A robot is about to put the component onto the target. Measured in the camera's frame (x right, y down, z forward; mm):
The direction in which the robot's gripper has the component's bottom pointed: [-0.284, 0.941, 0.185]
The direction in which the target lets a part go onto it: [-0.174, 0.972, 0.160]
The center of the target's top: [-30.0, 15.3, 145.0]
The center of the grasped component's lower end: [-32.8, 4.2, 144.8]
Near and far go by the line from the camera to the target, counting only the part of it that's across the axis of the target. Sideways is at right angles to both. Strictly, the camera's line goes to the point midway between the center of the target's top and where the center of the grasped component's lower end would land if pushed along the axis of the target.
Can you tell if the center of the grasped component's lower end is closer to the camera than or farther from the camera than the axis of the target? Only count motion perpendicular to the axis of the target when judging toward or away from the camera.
Farther

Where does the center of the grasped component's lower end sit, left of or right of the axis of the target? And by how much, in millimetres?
4.3 mm left

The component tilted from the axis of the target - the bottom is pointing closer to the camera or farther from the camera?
Farther

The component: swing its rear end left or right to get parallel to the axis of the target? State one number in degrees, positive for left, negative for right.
6.1
